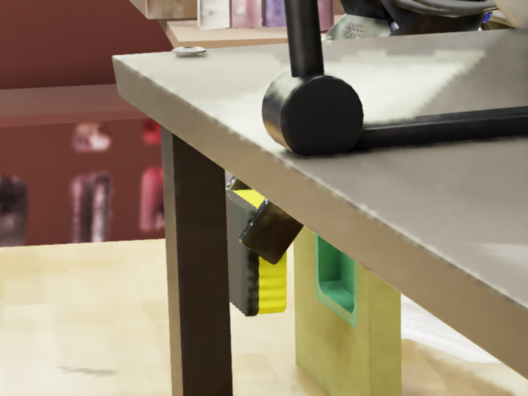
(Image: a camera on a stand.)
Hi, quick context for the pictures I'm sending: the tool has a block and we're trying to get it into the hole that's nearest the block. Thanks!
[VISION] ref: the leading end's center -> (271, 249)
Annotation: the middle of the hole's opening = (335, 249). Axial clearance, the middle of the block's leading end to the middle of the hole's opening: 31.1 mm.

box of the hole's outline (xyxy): [317, 185, 354, 315]
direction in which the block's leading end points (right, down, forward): [0.96, -0.05, 0.28]
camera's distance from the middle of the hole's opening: 85.4 cm
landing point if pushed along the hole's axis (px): (334, 244)
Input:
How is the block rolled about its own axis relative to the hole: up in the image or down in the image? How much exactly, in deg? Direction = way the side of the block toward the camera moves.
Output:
0°
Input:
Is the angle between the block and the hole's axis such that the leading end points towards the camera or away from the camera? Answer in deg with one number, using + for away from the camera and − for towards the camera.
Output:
0
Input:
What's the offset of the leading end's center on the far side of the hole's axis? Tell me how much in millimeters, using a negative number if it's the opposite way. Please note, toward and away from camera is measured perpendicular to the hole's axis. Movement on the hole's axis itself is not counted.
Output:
1
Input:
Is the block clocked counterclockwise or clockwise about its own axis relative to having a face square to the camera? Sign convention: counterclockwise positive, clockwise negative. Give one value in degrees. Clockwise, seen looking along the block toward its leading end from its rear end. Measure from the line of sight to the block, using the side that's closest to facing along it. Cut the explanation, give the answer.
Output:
-14
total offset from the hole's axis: 3 mm
